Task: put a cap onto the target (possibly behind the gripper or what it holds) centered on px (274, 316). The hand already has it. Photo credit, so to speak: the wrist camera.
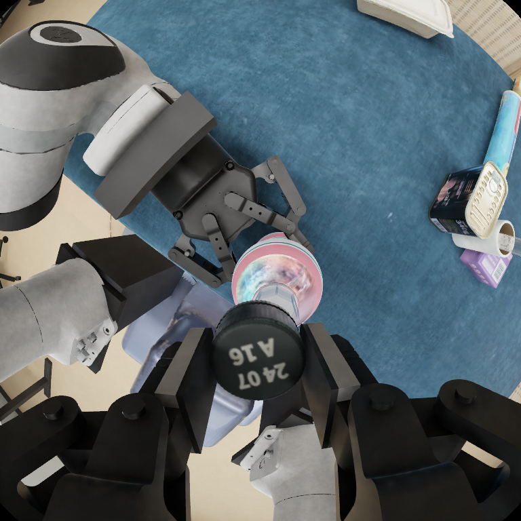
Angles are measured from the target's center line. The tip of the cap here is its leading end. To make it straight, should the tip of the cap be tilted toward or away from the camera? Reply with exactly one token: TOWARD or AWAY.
TOWARD
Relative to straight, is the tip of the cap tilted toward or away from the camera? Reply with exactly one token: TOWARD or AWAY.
AWAY
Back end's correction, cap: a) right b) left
b
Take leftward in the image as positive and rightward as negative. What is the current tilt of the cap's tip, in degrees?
6°
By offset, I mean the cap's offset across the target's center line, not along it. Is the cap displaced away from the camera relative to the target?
No
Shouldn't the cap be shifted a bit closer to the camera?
No
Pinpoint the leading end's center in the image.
(257, 339)
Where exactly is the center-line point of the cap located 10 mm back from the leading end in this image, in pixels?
(257, 351)
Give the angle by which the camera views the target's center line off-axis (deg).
23
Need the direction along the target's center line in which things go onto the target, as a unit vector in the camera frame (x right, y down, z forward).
[0.10, -0.16, 0.98]
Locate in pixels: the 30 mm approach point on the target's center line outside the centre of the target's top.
(270, 345)
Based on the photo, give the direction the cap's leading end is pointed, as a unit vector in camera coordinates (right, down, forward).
[-0.02, -0.10, 0.99]
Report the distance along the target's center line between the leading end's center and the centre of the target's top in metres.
0.034 m
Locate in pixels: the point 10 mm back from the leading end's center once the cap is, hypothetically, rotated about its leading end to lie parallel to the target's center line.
(253, 353)
